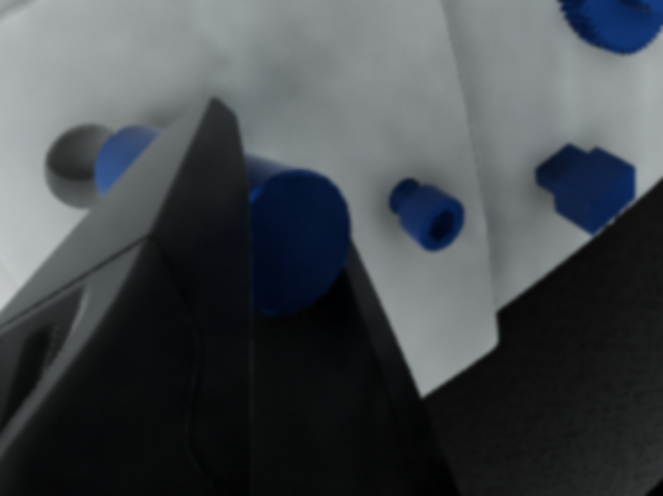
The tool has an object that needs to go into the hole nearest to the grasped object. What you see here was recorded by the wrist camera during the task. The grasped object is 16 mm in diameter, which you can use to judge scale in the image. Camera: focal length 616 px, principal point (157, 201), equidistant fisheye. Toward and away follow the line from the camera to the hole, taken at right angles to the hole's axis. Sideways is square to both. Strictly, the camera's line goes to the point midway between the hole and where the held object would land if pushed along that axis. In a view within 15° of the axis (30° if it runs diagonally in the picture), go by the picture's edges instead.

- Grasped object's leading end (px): (137, 169)
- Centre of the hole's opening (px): (90, 168)
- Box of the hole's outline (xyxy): [45, 124, 135, 209]
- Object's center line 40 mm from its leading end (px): (251, 224)
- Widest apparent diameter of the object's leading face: 91 px
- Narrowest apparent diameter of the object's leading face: 84 px
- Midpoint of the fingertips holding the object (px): (236, 163)
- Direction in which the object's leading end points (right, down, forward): [-0.36, -0.21, 0.91]
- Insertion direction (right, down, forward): [-0.24, -0.42, 0.87]
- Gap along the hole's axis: 6.3 mm
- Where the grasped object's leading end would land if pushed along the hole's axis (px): (130, 156)
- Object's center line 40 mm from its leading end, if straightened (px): (209, 295)

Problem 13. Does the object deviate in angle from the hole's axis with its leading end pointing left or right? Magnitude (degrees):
Left, 11.6°

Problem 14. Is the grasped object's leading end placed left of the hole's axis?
No

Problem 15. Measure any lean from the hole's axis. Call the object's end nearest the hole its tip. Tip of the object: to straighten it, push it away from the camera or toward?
Toward
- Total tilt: 14.2°
